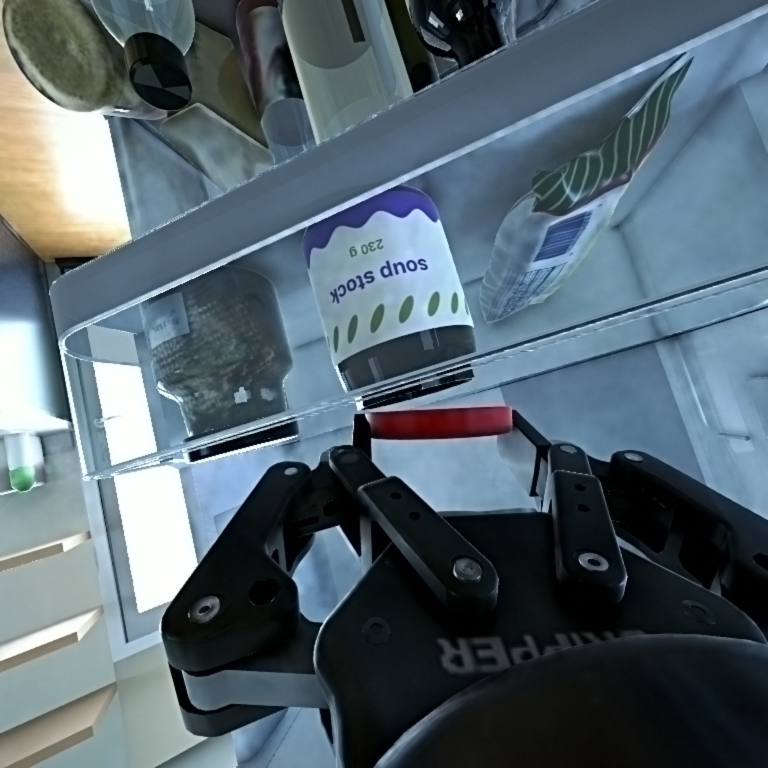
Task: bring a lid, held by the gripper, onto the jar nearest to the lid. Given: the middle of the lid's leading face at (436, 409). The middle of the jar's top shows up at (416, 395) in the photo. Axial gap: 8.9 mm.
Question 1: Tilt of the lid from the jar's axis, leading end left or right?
right
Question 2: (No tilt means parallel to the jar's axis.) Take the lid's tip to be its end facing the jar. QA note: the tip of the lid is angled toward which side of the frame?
Right
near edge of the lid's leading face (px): (437, 408)
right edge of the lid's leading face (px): (509, 406)
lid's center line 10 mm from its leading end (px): (437, 431)
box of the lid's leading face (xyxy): [365, 405, 511, 412]
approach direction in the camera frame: [-0.25, -0.96, 0.11]
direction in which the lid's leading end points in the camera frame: [-0.05, -1.00, 0.08]
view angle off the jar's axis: 87°
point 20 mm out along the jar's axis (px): (427, 436)
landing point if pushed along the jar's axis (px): (430, 390)
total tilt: 12°
